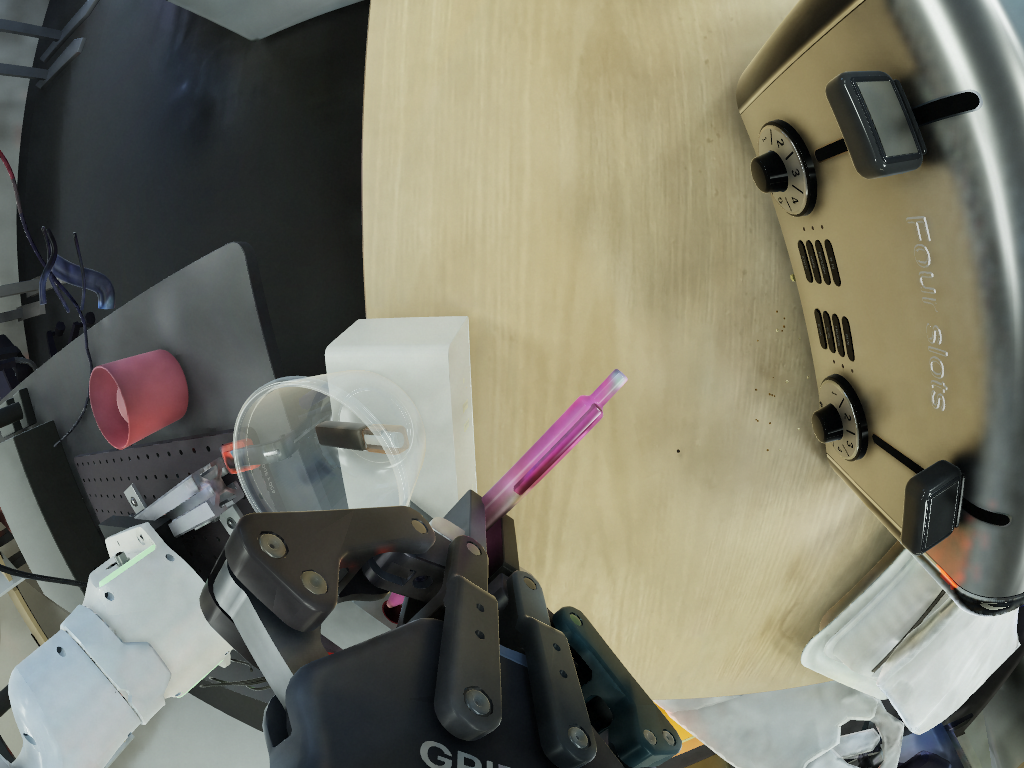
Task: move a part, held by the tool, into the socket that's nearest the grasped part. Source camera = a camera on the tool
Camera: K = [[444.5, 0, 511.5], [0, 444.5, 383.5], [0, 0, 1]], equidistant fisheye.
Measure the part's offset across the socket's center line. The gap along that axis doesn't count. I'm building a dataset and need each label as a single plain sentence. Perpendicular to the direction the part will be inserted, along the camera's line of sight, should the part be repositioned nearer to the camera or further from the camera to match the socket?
It should be repositioned further from the camera.

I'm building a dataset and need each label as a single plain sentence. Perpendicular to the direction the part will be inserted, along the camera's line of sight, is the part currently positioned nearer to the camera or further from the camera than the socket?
It is positioned nearer to the camera.

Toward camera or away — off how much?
3 mm toward the camera.

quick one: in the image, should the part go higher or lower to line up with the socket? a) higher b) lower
b

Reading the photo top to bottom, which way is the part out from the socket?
Toward the top

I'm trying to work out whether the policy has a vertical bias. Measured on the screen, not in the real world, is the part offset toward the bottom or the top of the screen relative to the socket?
Top

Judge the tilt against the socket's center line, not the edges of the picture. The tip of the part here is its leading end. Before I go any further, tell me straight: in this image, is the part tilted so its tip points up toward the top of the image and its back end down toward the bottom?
No

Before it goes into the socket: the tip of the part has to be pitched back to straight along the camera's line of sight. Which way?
Away from the lens
